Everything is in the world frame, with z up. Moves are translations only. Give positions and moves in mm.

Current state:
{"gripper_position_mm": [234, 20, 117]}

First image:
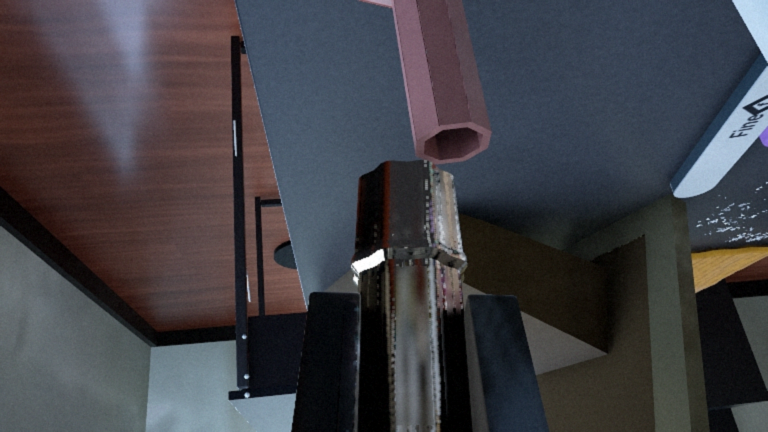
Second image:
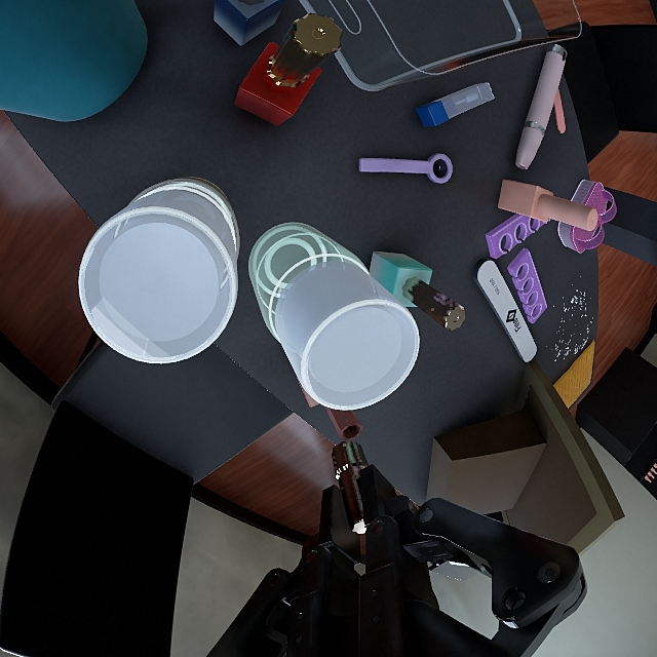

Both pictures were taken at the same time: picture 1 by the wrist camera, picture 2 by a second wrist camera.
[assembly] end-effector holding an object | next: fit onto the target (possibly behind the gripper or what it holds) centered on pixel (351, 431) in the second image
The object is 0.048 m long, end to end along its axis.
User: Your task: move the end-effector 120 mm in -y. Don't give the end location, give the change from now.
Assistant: [0, -120, 0]
